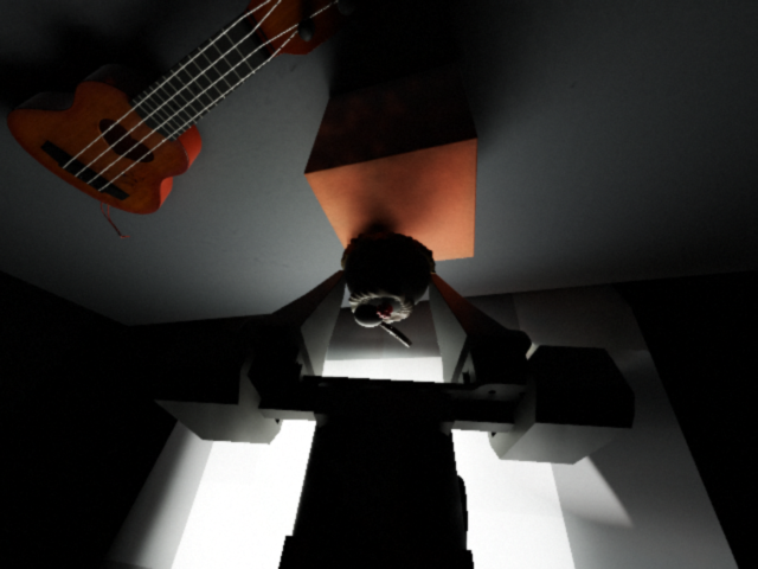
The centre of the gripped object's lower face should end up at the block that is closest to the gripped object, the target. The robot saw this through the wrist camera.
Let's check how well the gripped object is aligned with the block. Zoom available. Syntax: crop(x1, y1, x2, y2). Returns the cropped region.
crop(200, 50, 580, 430)
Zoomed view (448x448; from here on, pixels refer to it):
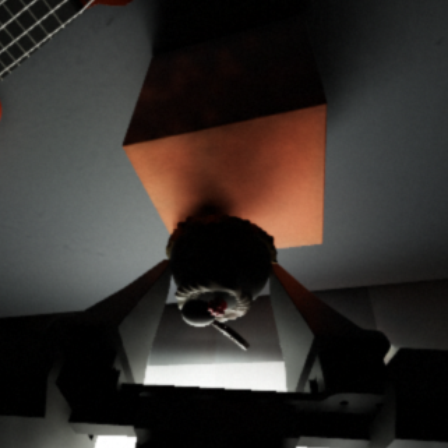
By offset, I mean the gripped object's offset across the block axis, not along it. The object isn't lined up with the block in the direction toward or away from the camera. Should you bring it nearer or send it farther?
Nearer
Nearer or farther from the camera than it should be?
farther
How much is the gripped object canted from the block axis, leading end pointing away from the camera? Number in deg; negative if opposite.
0
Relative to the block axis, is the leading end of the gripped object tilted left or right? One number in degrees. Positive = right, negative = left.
1
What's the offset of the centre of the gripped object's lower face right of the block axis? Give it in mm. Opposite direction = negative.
-7.3
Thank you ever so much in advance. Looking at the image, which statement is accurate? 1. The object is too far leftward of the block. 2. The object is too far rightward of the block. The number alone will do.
1
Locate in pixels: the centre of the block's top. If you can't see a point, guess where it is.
(236, 201)
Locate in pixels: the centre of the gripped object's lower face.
(221, 252)
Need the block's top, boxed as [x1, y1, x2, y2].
[120, 101, 328, 259]
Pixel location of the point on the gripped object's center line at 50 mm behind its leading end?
(216, 329)
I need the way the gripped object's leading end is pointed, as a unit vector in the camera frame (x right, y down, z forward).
[0.08, -0.83, 0.56]
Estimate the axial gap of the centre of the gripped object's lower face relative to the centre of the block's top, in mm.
26.9 mm
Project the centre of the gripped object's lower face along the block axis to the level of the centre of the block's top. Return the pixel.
(223, 218)
